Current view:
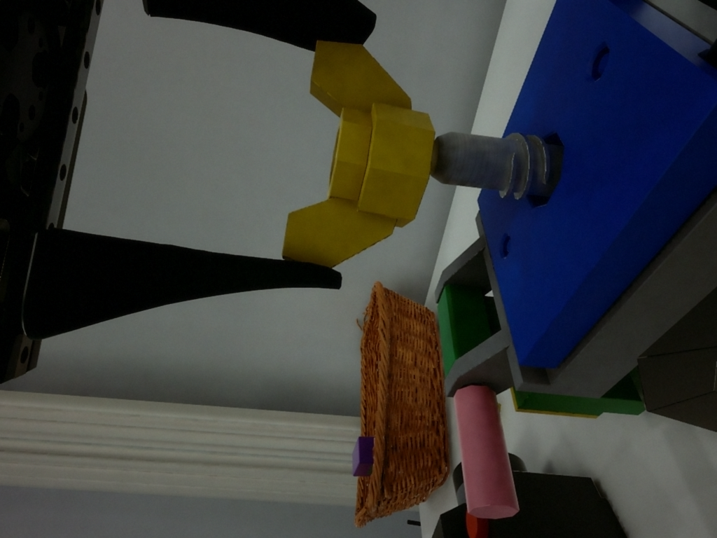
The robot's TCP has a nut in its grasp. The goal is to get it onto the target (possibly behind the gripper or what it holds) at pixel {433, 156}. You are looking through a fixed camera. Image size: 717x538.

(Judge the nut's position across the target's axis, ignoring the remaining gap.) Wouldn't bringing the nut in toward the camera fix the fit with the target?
Yes
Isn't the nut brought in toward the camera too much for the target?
No
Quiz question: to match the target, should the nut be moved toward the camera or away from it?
Toward it
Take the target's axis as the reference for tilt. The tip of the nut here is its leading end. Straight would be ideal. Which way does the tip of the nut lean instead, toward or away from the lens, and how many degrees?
Away from the lens, 4.0°
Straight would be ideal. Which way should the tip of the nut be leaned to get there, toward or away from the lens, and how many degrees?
Toward the lens, 4.0°
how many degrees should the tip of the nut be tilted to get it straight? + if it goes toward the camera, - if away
+4.0°
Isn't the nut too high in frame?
No
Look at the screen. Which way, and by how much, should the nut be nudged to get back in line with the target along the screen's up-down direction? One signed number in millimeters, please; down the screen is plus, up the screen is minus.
-5.7 mm
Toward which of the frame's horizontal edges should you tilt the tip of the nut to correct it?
Toward the top edge
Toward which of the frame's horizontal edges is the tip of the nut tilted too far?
Toward the bottom edge
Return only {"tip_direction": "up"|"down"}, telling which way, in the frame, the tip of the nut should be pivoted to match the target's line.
{"tip_direction": "up"}
